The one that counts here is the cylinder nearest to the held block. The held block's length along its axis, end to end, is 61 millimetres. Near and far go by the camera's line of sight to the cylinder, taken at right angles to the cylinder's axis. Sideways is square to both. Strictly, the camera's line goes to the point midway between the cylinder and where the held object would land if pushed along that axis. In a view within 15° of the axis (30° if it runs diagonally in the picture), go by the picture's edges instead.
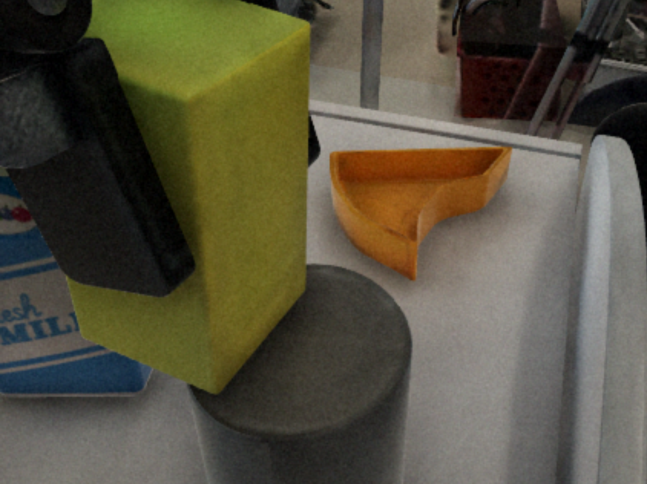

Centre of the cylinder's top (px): (299, 341)
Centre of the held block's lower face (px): (201, 312)
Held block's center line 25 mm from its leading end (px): (190, 215)
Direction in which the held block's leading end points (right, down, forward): [-0.17, 0.80, 0.58]
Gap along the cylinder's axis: 2.8 mm
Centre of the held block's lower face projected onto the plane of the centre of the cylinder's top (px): (203, 322)
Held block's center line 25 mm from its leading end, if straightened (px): (181, 214)
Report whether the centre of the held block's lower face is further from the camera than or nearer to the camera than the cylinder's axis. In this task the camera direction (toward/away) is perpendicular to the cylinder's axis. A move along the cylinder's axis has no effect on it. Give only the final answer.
Further
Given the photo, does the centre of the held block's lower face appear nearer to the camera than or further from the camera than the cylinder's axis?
Further
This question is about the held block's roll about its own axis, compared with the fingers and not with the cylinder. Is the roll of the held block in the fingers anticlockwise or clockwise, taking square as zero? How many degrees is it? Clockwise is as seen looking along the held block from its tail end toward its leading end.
1° anticlockwise
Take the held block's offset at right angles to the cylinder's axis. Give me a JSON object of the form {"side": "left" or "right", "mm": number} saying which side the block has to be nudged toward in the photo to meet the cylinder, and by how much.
{"side": "right", "mm": 17.1}
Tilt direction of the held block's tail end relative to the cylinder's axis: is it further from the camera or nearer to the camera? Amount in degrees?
1° nearer
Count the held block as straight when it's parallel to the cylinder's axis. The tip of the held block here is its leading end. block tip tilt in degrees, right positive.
-3
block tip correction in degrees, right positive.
3
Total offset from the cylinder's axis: 19.8 mm
